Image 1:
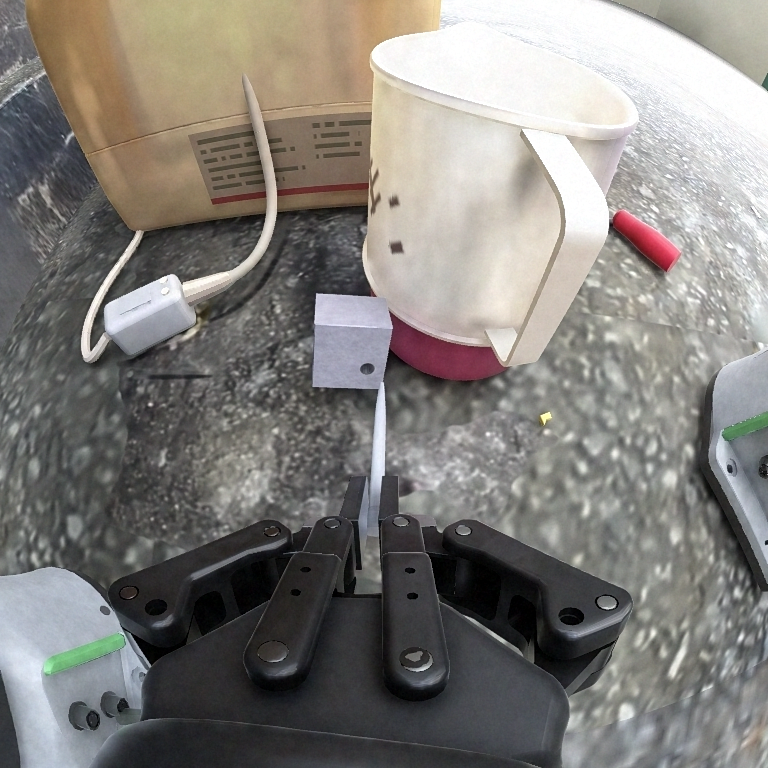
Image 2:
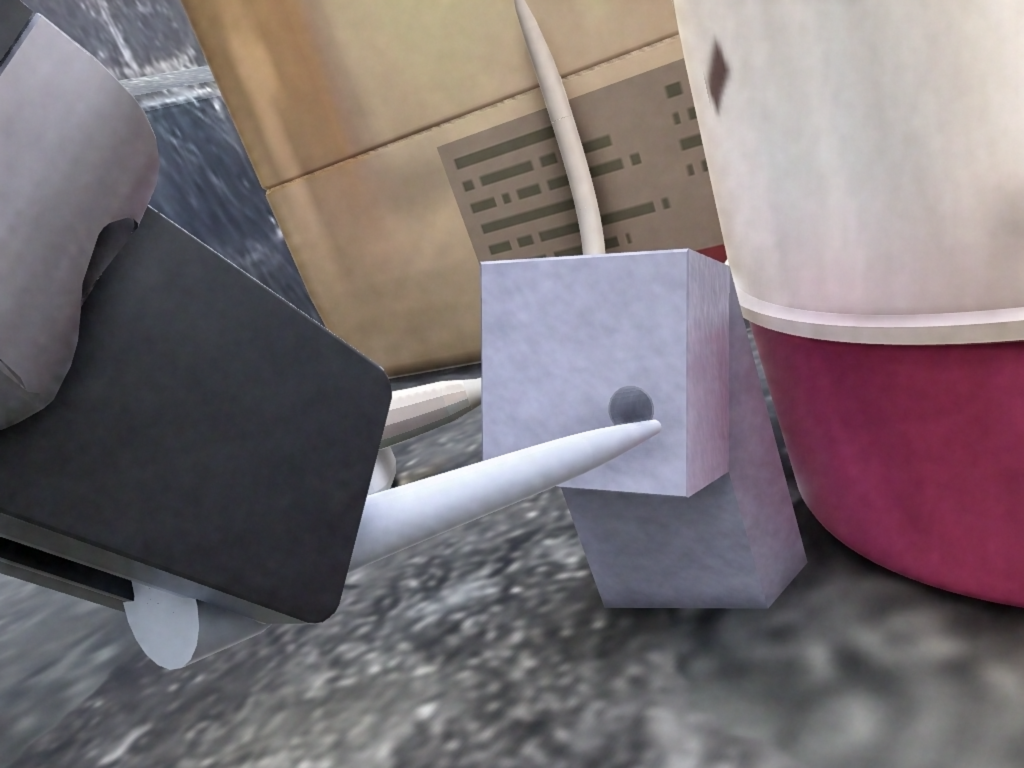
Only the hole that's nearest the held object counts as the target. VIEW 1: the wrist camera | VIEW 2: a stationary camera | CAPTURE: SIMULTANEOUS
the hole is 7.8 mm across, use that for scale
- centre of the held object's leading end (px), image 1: (381, 383)
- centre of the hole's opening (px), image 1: (367, 368)
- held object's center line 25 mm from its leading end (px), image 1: (380, 417)
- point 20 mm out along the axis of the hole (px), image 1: (370, 392)
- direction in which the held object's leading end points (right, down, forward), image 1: [0.03, -0.69, 0.72]
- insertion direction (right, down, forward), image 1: [-0.11, -0.65, 0.75]
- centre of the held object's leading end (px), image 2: (654, 426)
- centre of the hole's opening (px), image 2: (630, 409)
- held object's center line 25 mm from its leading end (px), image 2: (578, 453)
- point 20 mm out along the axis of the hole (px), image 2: (589, 418)
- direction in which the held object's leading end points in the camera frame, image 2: [0.57, -0.11, 0.82]
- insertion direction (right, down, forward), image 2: [0.45, -0.04, 0.89]
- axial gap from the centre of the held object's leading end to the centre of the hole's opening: 10.0 mm
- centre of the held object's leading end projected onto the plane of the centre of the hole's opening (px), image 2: (671, 421)
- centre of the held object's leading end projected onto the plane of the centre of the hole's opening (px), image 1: (379, 372)
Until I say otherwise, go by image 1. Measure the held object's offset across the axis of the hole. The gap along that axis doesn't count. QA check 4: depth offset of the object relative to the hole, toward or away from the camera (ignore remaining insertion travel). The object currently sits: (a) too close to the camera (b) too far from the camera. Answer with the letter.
b
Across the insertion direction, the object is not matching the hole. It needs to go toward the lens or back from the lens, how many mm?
Toward the lens, 3.7 mm.
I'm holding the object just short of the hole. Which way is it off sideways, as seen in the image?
Right.
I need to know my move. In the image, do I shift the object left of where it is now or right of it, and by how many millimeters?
Left of it, 6.8 mm
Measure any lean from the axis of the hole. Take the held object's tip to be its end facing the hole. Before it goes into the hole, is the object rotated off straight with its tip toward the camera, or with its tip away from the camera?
It's rotated with its tip toward the camera.
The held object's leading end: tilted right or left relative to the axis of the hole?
right
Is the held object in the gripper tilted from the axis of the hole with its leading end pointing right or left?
right
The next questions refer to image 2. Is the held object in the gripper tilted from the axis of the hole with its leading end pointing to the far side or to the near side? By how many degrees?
near side, 8°
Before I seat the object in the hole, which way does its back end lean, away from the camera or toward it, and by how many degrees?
Away from the camera, by 8 degrees.
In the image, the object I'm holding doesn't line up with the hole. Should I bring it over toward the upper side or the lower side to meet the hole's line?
upper
